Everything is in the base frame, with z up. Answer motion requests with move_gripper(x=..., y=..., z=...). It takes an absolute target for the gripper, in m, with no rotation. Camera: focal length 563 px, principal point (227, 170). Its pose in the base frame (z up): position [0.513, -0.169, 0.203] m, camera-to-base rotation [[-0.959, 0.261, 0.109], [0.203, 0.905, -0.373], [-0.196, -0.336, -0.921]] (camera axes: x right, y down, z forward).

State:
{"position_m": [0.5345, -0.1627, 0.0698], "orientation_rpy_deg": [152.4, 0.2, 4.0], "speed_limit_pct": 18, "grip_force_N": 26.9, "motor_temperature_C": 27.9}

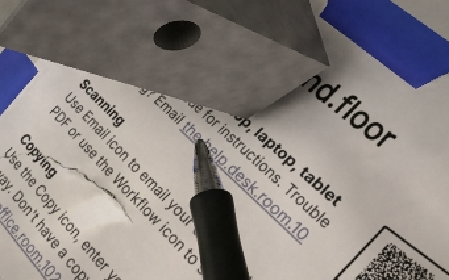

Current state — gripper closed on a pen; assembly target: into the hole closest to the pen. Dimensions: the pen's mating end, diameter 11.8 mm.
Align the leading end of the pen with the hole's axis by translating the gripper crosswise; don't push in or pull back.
move_gripper(x=0.5339, y=-0.1627, z=0.0737)
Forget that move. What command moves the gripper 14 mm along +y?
move_gripper(x=0.5345, y=-0.1487, z=0.0698)
